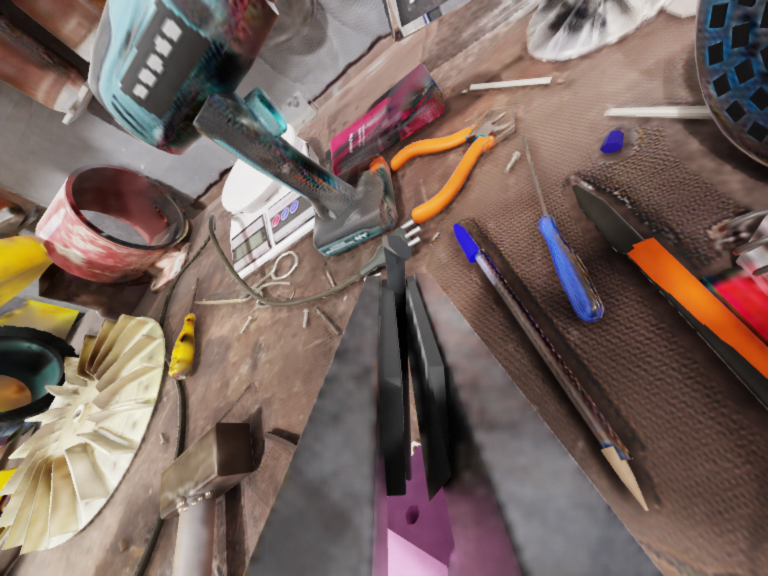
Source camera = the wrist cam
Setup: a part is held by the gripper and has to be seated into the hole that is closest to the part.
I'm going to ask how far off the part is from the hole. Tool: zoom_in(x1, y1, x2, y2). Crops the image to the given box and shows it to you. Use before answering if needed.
zoom_in(360, 360, 530, 530)
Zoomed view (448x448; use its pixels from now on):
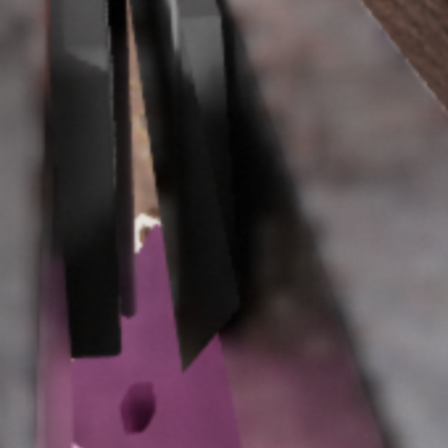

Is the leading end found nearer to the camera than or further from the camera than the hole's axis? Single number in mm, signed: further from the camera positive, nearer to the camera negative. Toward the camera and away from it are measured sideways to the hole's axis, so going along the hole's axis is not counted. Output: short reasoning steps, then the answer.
Leading end at [132, 314], hole at [138, 406]
Gap along the axis ≈ 10.5 mm
Pushed straight in, it lands at [136, 391]
Its miss has a component of 14.6 px further from the camera
Scale that way ≈ 9.39 px/mm
Offset = 14.6 / 9.39 = 1.6 mm
Final answer: 1.6

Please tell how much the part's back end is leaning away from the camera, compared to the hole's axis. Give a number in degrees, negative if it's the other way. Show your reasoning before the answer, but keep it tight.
If it were straight, the part would be seen about 42° from end-on
It's seen about 40° from end-on
Its back end leans 42 - 40 = 2° nearer to the camera, so its leading end points further from the camera
Final answer: -2

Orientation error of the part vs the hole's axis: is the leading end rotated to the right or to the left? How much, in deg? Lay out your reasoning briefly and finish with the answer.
Leading end at [132, 314]
30 mm back along its center line: [113, 73]
If it were straight, that would be at [117, 67]
The difference has a component of 4.3 px to the left
At about 9.95 px/mm, that's 4.3 / 9.95 = 0.4 mm
Its back end leans asin(0.4 / 30) = 1° that way, so its leading end points to the right
Final answer: 1° right

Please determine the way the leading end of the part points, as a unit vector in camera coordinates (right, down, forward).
[0.08, 0.97, 0.23]

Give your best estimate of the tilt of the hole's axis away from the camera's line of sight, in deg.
37

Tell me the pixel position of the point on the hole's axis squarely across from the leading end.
[133, 327]
